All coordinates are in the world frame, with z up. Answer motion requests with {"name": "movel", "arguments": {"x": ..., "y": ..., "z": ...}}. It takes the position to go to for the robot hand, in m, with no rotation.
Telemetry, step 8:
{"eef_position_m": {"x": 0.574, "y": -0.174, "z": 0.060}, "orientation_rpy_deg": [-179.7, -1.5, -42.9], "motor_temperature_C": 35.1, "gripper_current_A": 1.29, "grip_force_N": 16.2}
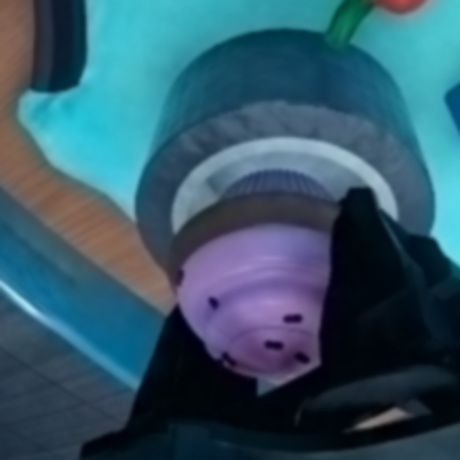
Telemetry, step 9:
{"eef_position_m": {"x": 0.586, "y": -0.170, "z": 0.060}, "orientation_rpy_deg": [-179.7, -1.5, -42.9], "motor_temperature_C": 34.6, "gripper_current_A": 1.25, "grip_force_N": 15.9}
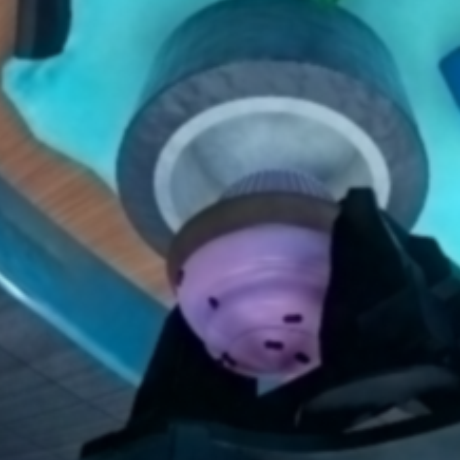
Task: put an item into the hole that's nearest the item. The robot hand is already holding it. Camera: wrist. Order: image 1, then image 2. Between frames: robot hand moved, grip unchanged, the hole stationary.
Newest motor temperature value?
34.6 C

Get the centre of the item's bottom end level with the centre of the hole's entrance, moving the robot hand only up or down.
{"name": "movel", "arguments": {"x": 0.586, "y": -0.170, "z": 0.059}}

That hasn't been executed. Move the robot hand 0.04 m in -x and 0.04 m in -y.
{"name": "movel", "arguments": {"x": 0.546, "y": -0.210, "z": 0.060}}

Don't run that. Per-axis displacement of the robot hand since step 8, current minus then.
{"x": 0.012, "y": 0.004, "z": 0.000}
